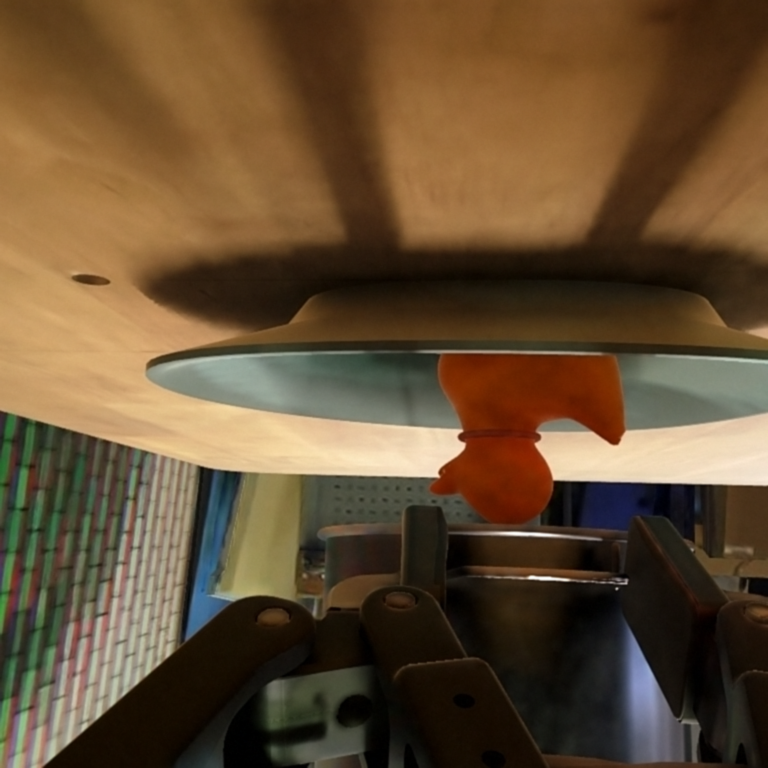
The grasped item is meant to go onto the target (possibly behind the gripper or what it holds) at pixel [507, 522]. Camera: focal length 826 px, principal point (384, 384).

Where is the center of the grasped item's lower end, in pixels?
(500, 537)
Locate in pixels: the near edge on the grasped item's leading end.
(499, 521)
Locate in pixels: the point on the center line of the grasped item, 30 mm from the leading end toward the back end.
(499, 657)
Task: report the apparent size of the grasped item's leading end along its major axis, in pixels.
377 px
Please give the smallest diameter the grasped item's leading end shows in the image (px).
27 px
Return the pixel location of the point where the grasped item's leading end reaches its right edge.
(692, 543)
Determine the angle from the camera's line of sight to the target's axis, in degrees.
89°
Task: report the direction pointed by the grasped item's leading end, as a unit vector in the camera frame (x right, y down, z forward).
[0.04, -0.97, 0.24]
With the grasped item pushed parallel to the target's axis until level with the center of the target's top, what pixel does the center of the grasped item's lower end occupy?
(500, 521)
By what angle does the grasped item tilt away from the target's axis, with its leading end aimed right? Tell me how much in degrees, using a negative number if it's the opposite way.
0
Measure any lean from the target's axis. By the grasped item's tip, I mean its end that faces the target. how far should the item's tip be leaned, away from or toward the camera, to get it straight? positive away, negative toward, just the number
-4°
